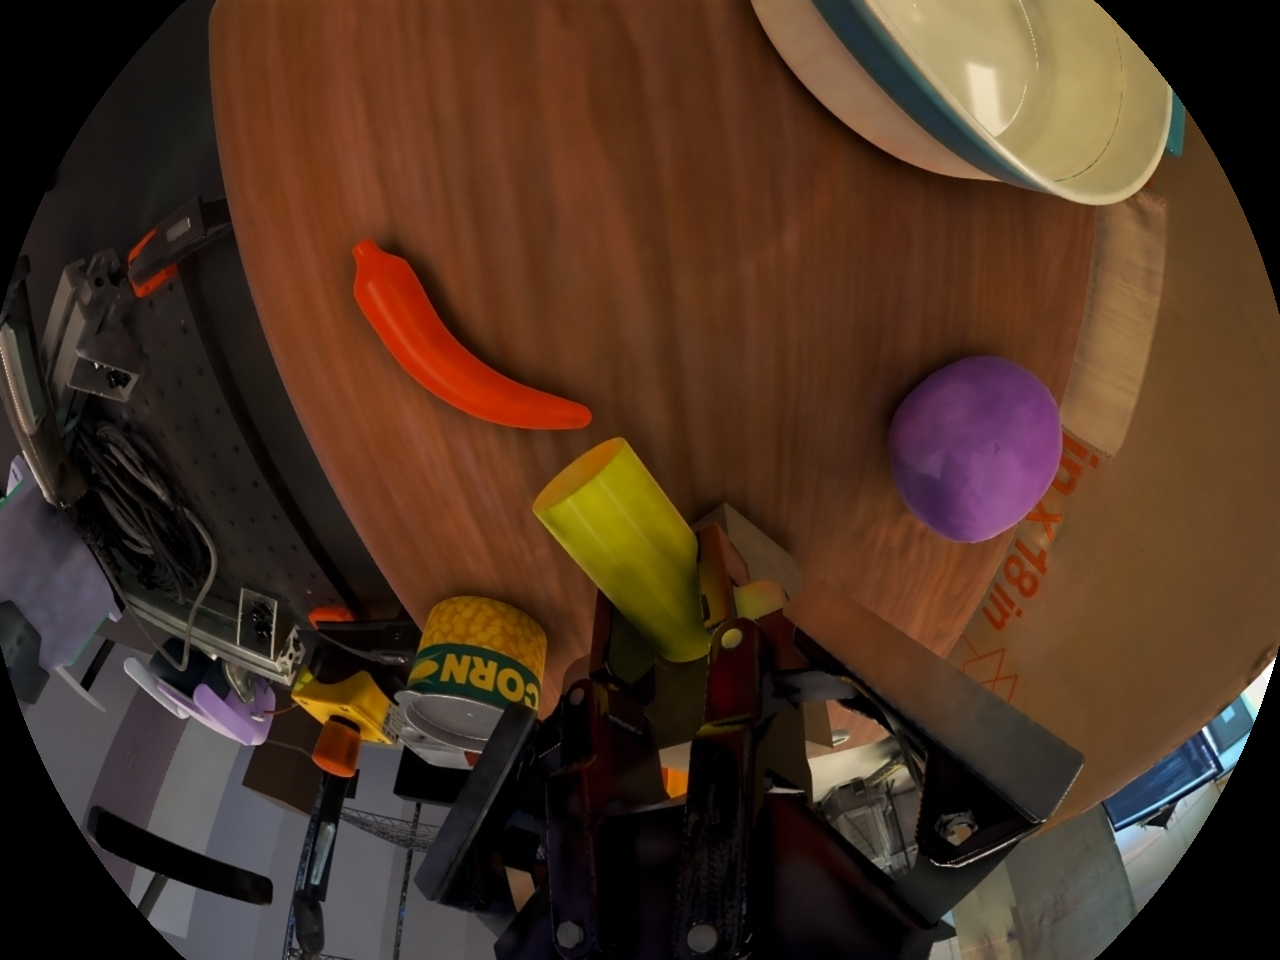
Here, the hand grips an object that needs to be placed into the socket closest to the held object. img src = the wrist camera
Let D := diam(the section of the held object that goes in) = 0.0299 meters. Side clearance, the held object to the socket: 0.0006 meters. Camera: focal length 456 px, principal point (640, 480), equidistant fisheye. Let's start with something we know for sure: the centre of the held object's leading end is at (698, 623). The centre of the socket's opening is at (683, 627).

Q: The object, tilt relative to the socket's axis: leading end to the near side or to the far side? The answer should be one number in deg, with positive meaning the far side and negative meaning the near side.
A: -1
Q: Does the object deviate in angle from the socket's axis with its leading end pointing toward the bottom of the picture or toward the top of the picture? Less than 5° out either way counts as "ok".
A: Down
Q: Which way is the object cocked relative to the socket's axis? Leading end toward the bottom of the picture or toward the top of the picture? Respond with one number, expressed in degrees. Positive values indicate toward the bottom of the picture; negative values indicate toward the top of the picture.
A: 17
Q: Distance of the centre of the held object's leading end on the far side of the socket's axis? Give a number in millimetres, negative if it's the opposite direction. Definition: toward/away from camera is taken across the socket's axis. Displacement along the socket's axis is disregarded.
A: -12
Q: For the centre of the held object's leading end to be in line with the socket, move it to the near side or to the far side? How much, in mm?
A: Far side, 12 mm
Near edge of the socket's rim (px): (711, 642)
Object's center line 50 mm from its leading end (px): (598, 501)
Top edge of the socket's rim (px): (706, 586)
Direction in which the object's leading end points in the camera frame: [0.57, 0.76, 0.31]
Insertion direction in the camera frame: [0.73, 0.54, 0.41]
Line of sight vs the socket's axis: 51°
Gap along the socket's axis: 5 mm
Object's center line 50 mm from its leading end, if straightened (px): (564, 545)
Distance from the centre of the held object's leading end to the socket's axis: 13 mm
